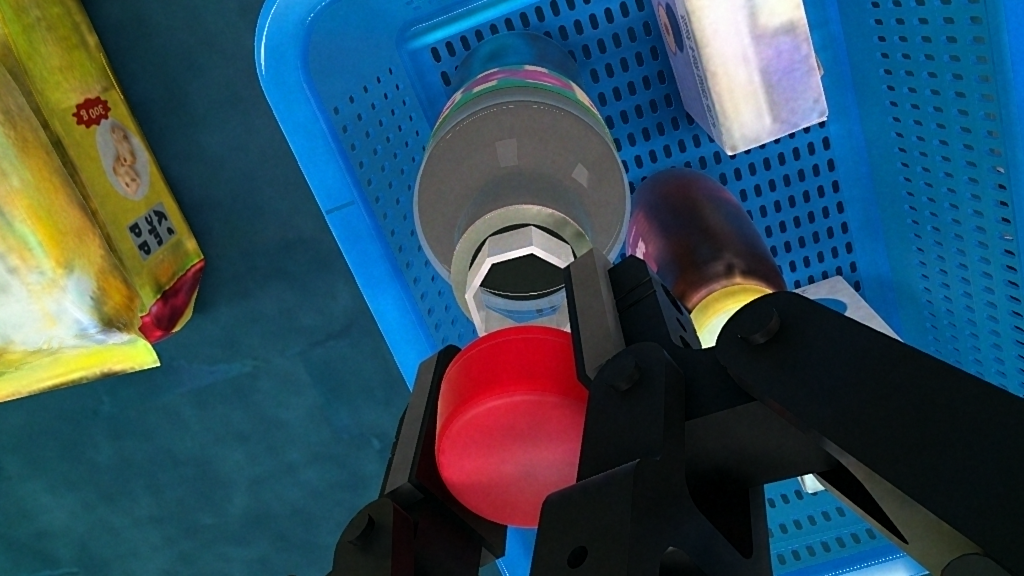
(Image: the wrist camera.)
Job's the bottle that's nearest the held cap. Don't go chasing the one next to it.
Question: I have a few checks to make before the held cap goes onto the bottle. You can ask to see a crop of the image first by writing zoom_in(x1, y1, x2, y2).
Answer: zoom_in(300, 156, 720, 576)
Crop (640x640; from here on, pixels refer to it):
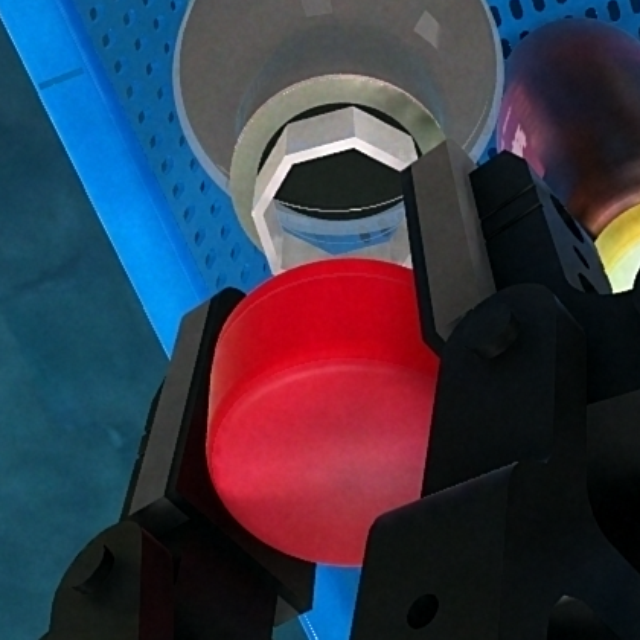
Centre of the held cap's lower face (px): [352, 372]
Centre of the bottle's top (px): [343, 222]
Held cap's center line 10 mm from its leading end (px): [351, 432]
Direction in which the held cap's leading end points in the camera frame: [0.03, -0.51, 0.86]
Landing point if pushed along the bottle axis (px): [346, 233]
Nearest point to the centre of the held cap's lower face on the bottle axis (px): [348, 360]
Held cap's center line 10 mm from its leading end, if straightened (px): [354, 424]

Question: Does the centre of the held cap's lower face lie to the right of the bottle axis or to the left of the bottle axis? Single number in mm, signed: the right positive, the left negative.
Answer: 0.3

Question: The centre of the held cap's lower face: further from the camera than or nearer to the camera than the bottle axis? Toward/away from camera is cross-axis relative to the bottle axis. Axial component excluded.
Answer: Further

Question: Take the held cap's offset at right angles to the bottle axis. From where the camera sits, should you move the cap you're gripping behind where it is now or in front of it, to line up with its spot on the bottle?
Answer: In front

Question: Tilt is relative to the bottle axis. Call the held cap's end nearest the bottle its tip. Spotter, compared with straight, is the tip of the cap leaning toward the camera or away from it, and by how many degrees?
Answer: Toward the camera, 6°

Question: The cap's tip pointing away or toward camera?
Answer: toward

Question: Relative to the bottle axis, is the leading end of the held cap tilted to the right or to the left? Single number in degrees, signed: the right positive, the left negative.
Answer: 2

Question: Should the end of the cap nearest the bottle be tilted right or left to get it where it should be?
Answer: left
